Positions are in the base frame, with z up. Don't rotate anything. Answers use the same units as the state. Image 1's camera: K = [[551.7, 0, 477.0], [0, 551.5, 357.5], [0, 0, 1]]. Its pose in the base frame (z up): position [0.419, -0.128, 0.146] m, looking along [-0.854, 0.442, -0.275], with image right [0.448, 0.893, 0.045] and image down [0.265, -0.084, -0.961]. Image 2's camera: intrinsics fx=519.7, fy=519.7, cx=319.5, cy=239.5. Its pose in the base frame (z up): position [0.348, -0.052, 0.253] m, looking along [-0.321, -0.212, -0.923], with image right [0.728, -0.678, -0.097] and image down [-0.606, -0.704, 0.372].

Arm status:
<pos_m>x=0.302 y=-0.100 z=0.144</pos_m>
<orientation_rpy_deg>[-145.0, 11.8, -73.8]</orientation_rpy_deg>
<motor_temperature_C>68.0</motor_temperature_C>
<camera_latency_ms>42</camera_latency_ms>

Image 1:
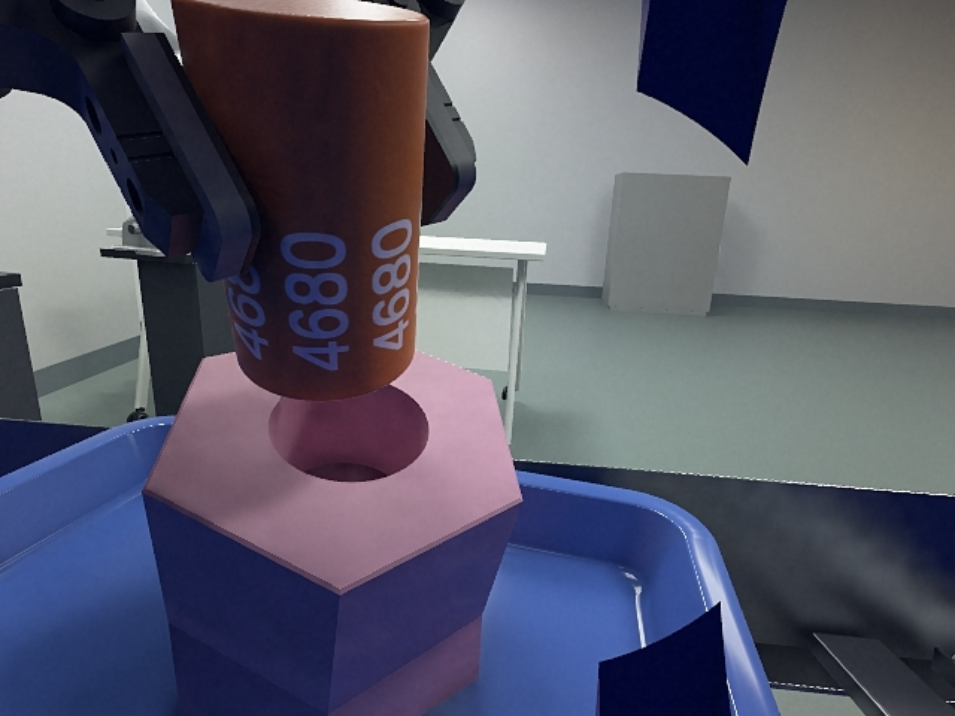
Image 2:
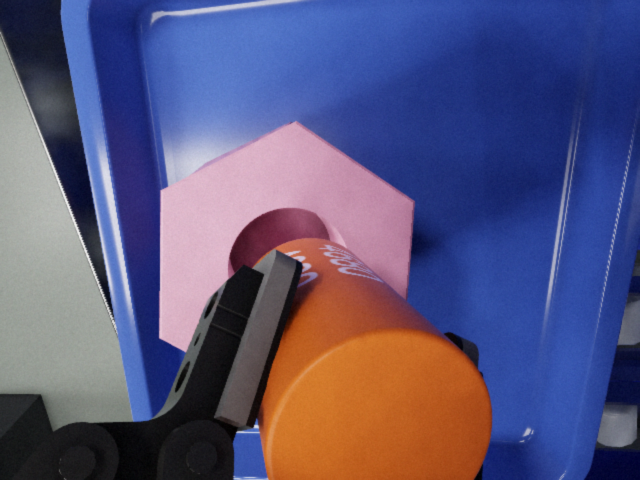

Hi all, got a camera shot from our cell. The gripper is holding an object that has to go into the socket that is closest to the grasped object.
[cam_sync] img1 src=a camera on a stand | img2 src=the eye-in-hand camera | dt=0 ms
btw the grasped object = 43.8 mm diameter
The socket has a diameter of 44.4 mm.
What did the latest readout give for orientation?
[-145.0, 11.8, -73.8]

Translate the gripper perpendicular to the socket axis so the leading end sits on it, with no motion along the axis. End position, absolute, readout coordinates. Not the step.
x=0.304 y=-0.093 z=0.143
